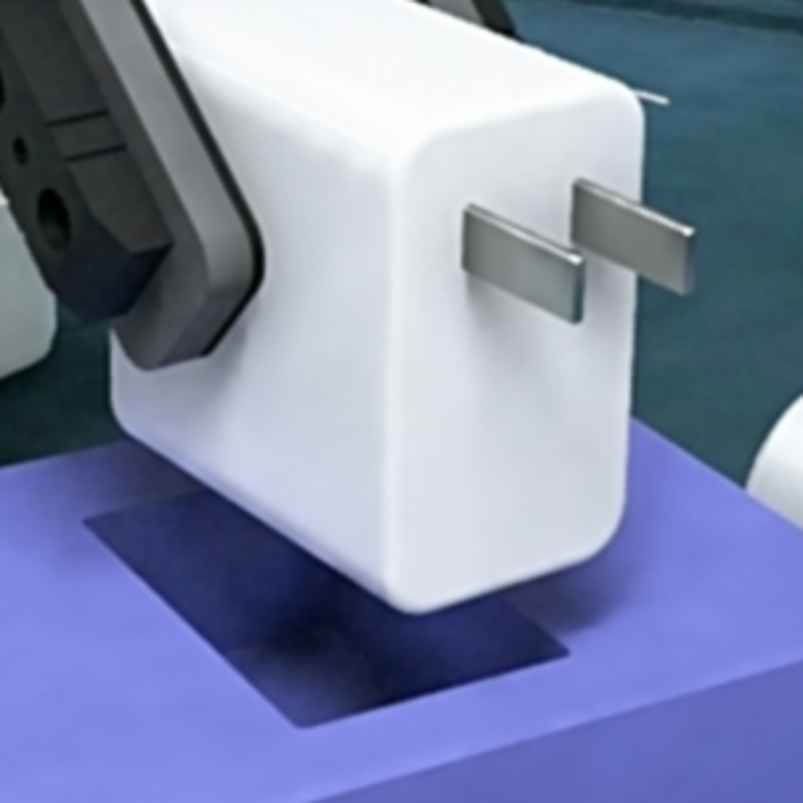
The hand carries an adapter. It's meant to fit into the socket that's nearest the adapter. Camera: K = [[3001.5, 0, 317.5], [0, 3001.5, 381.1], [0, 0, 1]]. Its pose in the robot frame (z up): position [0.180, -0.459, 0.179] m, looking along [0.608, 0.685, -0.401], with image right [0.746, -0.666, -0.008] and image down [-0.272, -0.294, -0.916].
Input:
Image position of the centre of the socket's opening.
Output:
(315, 583)

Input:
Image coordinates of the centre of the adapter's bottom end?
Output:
(358, 496)

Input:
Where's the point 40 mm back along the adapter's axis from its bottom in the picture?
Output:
(363, 127)

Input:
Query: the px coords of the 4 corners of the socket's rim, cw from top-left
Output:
(78, 519), (328, 460), (575, 654), (298, 731)

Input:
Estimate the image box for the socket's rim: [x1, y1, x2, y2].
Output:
[78, 460, 575, 731]

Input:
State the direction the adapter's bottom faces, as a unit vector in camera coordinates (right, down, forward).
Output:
[-0.01, 0.92, 0.40]

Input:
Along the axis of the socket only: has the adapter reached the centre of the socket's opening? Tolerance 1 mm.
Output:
No

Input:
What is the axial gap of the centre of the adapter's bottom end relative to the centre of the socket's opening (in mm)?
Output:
11.0 mm

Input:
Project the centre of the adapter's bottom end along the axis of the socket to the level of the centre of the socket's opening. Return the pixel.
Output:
(358, 590)

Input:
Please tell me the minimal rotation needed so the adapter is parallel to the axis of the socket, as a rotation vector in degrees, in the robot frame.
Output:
[0, -1, 0]

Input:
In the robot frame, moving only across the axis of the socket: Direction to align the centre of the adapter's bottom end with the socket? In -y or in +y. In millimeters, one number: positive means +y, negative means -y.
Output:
+4.3

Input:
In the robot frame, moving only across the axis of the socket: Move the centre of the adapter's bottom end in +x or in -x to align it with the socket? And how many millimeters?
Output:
-x, 2.3 mm

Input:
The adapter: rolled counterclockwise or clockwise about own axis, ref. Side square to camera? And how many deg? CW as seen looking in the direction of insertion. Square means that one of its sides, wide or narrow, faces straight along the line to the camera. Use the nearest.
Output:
Counterclockwise, 36 degrees

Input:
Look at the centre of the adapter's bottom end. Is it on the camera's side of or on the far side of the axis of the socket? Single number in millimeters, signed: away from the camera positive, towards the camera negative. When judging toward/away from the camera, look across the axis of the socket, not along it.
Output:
-1.6

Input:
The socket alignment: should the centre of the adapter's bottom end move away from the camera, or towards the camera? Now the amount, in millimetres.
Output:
Away, 1.6 mm

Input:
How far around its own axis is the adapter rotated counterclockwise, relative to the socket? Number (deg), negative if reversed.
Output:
+7

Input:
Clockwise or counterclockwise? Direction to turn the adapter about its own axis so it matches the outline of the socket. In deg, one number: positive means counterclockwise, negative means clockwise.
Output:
-7

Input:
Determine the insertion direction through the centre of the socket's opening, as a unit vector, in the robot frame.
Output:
[0.00, 0.00, -1.00]

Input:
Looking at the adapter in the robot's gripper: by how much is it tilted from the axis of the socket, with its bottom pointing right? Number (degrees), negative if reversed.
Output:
-1

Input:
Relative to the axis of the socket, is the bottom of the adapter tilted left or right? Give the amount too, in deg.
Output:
Left, 1 degree
